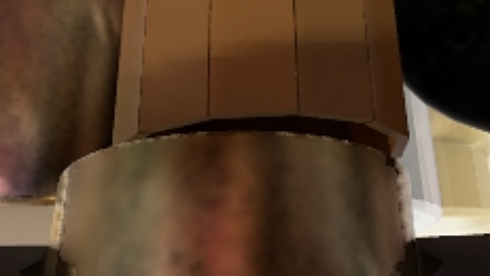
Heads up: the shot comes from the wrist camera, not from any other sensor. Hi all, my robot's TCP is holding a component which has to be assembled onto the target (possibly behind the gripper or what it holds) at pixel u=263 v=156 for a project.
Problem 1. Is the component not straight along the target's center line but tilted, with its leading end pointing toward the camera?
No
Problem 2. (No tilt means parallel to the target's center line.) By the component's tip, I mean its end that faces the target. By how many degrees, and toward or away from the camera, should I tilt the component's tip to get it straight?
3 degrees, toward the camera.
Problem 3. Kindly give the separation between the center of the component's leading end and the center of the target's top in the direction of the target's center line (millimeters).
3
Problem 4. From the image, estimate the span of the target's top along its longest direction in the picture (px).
295
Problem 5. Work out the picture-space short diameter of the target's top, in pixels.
73
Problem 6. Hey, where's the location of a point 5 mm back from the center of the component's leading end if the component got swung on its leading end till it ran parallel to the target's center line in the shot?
(237, 232)
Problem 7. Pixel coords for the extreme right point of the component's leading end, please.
(407, 182)
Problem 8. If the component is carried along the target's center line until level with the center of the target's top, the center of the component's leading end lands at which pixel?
(237, 161)
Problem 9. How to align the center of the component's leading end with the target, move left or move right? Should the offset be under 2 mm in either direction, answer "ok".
Right
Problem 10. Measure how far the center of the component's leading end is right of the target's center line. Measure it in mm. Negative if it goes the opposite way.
-3
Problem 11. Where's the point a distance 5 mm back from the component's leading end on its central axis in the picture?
(236, 231)
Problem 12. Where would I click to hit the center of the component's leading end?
(237, 185)
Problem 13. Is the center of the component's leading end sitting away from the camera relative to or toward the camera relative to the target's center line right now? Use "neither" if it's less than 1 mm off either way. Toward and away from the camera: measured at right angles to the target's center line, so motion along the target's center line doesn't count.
Away
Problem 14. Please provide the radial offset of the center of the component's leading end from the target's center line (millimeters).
4
